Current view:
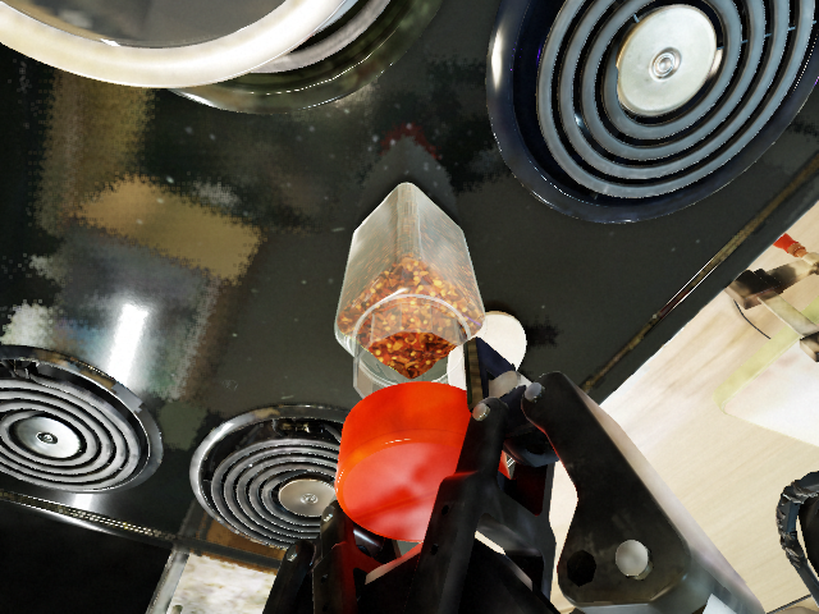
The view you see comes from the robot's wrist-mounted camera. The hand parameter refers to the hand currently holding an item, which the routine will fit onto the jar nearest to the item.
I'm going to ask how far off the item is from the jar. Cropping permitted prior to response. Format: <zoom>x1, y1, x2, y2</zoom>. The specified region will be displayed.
<zoom>320, 330, 580, 590</zoom>
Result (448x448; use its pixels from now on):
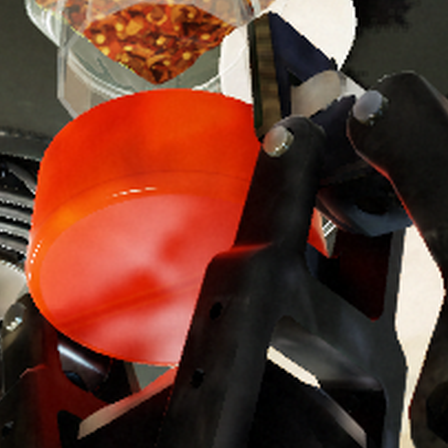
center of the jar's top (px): (159, 81)
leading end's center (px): (175, 189)
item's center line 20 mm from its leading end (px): (176, 276)
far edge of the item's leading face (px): (177, 273)
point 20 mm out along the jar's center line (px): (161, 143)
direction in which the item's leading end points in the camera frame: [0.01, -0.56, 0.83]
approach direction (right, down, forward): [-0.01, -0.55, 0.83]
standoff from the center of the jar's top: 32.9 mm
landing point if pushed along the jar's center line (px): (170, 81)
